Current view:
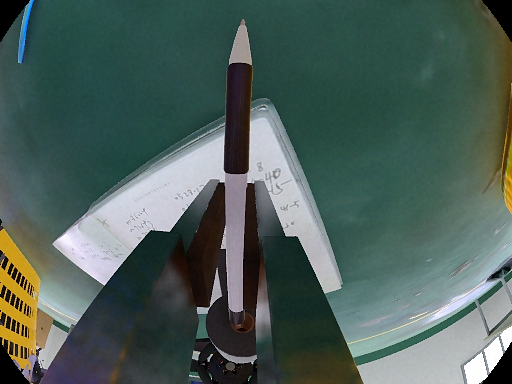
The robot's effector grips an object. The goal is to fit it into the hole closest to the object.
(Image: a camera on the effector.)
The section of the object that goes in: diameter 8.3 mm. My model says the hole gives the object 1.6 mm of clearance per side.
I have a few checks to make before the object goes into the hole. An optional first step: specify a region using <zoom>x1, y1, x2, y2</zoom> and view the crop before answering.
<zoom>180, 270, 280, 370</zoom>
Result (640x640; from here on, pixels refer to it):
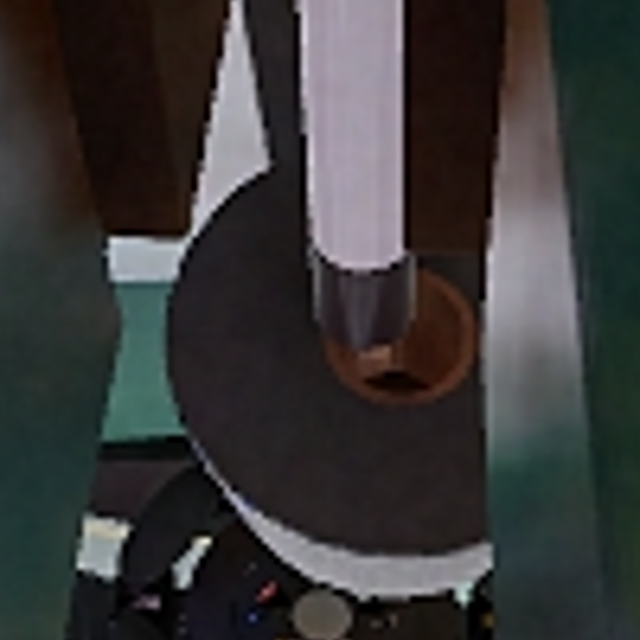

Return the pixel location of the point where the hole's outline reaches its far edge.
[402, 277]

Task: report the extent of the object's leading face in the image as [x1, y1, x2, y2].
[317, 284, 413, 356]

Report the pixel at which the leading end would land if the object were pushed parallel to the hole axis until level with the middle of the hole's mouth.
[365, 340]

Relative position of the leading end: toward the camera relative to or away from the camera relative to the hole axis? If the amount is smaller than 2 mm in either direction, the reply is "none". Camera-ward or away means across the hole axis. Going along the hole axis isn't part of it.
none

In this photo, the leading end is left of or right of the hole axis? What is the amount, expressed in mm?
left, 3 mm

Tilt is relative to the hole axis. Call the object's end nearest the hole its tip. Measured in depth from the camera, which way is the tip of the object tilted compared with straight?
Toward the camera

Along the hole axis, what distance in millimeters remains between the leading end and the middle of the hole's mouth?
7 mm

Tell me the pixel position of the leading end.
[365, 320]

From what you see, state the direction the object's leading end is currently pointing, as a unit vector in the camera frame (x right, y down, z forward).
[-0.04, 0.96, 0.29]

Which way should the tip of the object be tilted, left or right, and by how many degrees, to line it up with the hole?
Left, 2 degrees

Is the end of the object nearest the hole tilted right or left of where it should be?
right

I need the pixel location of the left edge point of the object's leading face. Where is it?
[316, 318]
